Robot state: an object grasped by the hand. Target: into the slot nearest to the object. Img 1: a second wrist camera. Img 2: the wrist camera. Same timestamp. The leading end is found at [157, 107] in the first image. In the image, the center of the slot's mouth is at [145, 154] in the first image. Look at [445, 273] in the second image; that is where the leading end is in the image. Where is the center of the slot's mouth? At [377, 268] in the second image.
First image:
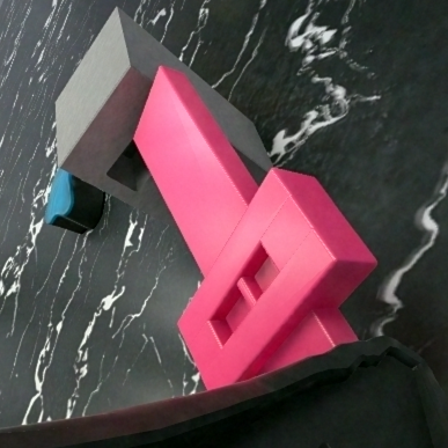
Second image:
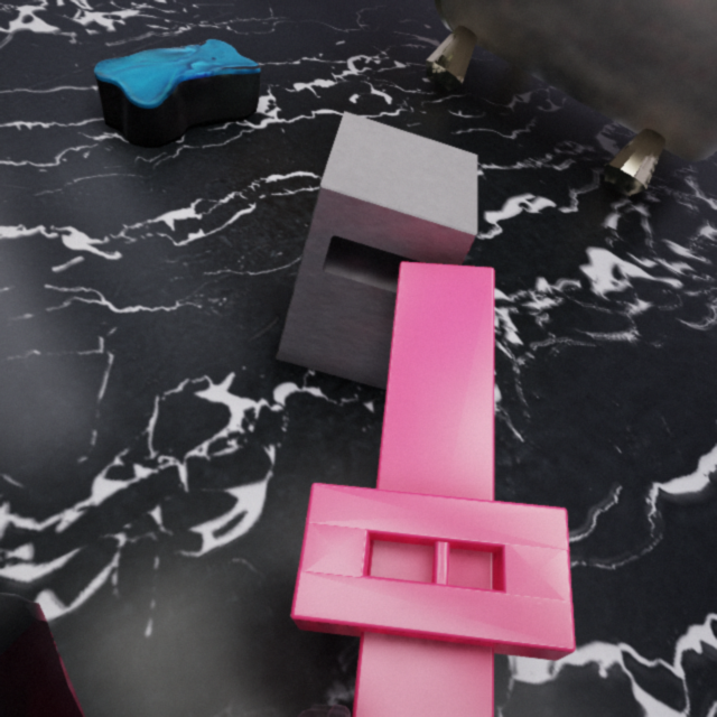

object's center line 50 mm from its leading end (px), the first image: [220, 216]
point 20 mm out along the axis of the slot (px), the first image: [153, 190]
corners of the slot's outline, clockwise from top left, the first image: [155, 109], [186, 133], [137, 192], [105, 174]
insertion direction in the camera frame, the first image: [-0.27, -0.80, 0.54]
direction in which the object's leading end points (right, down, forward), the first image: [-0.44, -0.79, 0.43]
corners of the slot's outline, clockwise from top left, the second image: [332, 234], [435, 266], [419, 299], [321, 270]
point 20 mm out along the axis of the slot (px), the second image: [368, 316]
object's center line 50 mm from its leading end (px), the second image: [436, 442]
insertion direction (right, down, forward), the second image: [0.13, -0.72, 0.68]
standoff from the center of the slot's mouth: 4.0 mm
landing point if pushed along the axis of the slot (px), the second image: [446, 264]
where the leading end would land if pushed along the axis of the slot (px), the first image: [155, 100]
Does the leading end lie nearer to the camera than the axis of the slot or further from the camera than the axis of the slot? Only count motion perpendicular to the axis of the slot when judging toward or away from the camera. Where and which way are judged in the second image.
nearer
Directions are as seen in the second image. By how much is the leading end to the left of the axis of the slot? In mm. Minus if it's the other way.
-18.9
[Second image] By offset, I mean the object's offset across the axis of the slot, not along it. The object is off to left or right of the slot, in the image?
Right
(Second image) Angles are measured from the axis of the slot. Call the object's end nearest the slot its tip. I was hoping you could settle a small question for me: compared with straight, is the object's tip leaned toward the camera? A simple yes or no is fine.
Yes
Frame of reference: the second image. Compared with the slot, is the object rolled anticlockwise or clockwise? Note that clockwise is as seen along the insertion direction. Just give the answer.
anticlockwise
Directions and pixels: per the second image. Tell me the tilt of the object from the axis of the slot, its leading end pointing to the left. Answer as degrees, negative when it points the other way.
1
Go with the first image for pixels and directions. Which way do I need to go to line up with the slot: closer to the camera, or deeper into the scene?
Deeper into the scene.
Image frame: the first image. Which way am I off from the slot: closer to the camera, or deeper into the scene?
Closer to the camera.
